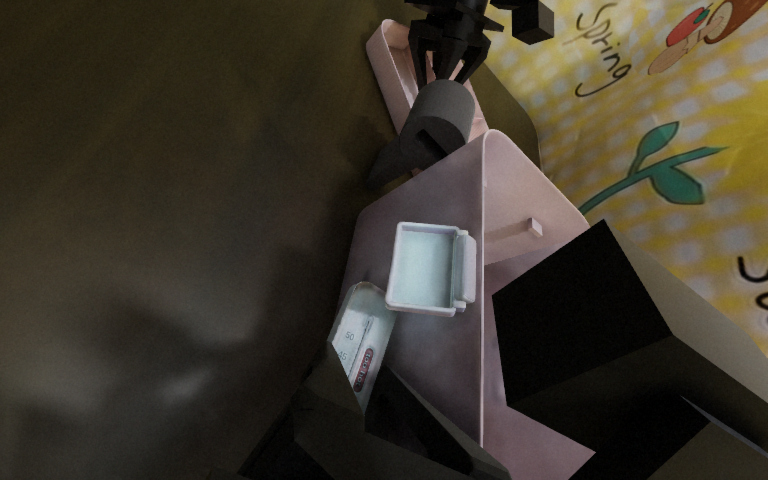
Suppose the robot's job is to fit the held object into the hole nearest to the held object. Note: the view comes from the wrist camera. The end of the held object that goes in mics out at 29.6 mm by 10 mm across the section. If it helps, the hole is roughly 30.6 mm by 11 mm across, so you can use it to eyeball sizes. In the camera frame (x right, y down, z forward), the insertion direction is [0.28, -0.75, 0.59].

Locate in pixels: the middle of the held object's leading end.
(376, 290)
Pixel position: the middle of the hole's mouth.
(431, 146)
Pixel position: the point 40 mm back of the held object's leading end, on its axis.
(350, 360)
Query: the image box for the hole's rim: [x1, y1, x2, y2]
[412, 128, 450, 163]
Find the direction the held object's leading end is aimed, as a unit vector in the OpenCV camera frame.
[0.31, -0.78, 0.54]
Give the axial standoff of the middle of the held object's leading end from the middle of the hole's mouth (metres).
0.1286 m
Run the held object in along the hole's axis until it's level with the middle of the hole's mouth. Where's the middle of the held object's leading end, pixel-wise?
(426, 150)
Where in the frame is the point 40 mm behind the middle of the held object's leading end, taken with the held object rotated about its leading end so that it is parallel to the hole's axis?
(352, 359)
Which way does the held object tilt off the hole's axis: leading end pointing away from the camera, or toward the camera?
Toward
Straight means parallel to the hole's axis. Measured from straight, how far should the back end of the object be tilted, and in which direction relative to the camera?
3.6°, toward the camera
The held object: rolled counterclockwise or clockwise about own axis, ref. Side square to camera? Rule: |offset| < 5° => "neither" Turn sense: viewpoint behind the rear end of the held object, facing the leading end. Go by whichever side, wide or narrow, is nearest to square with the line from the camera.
Clockwise
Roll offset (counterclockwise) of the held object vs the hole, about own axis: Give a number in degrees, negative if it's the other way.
4.9
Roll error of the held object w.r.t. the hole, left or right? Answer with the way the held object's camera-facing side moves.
Left
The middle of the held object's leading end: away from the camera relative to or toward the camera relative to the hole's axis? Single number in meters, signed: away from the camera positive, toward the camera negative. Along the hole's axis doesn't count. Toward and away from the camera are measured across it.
0.0049
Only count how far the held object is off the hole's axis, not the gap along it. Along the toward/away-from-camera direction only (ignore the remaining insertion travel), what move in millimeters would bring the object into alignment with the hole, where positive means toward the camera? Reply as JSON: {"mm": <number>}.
{"mm": 4.9}
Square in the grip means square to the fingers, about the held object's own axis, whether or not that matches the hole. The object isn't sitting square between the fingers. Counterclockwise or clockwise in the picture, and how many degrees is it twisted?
Clockwise, 5.8°
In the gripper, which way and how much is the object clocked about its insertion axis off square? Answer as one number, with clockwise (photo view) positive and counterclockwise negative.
5.8°
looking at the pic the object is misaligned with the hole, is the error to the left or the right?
to the left
